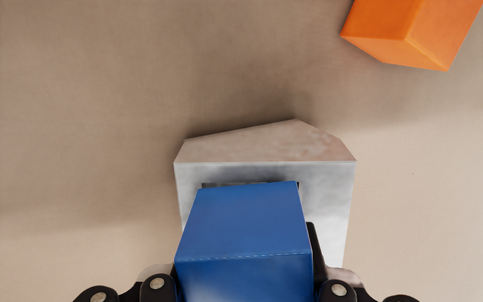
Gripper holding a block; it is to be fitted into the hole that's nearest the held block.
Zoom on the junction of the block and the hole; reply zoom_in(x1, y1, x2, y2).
zoom_in(140, 72, 370, 302)
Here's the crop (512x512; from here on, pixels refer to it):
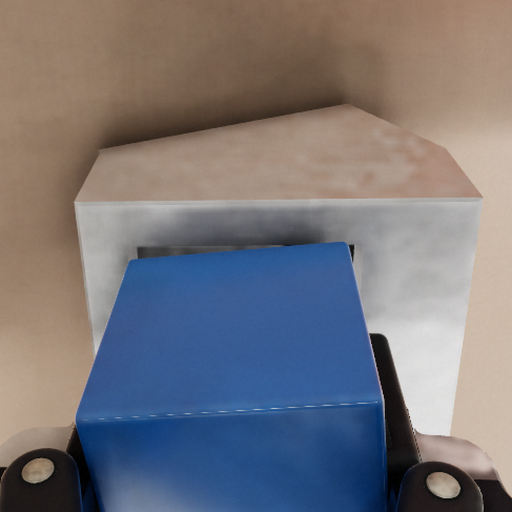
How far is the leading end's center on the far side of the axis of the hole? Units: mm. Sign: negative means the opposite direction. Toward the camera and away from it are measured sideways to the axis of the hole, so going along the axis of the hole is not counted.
-3
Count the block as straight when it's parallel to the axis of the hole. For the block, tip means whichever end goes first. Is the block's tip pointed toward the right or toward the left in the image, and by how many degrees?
Toward the right, 1.6°
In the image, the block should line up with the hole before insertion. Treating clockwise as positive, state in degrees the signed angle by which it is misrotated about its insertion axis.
-5.9°
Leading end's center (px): [248, 338]
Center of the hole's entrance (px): [246, 342]
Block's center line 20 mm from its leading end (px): [246, 398]
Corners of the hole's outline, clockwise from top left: [127, 246], [363, 244], [351, 427], [143, 427]
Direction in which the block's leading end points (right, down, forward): [0.05, -0.41, 0.91]
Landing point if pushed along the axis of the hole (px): [248, 331]
